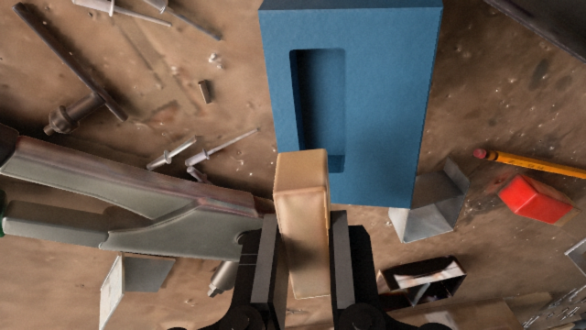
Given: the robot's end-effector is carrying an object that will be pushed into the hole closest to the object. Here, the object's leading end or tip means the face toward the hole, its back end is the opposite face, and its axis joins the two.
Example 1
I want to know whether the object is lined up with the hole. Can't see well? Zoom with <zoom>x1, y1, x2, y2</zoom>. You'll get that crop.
<zoom>120, 0, 430, 310</zoom>
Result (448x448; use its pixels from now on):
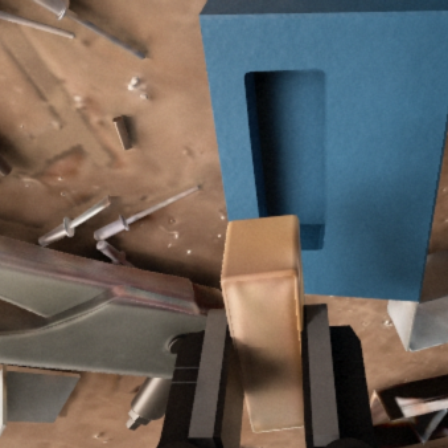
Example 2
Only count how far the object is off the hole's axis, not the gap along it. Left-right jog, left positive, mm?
3.1 mm
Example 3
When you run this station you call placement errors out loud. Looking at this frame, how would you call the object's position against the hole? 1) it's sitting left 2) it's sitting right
2
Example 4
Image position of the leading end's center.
(273, 304)
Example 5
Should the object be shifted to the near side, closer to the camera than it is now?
Yes
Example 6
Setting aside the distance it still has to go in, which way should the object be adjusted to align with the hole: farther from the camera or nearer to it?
Nearer
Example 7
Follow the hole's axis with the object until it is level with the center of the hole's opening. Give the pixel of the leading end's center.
(289, 221)
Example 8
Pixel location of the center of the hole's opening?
(288, 171)
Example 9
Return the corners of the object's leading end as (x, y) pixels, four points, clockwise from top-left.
(226, 217), (298, 213), (311, 373), (253, 375)
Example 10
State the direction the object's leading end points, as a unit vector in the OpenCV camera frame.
[0.05, -0.62, 0.78]
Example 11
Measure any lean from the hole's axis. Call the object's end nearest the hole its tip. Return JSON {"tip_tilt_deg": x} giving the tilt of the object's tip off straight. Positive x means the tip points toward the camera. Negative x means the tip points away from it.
{"tip_tilt_deg": -4.9}
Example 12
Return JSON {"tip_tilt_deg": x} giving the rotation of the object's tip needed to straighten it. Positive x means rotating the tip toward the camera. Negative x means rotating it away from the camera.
{"tip_tilt_deg": 4.9}
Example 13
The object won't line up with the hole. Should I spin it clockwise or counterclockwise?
Spin it 2.1° clockwise.
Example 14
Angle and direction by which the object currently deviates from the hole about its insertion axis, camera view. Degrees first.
2.1° counterclockwise
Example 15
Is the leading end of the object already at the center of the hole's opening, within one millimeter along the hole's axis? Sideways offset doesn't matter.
No
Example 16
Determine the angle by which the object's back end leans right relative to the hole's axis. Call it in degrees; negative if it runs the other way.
6.4
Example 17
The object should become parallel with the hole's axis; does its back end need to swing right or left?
Left
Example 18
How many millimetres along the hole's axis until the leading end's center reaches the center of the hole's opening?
33.8 mm
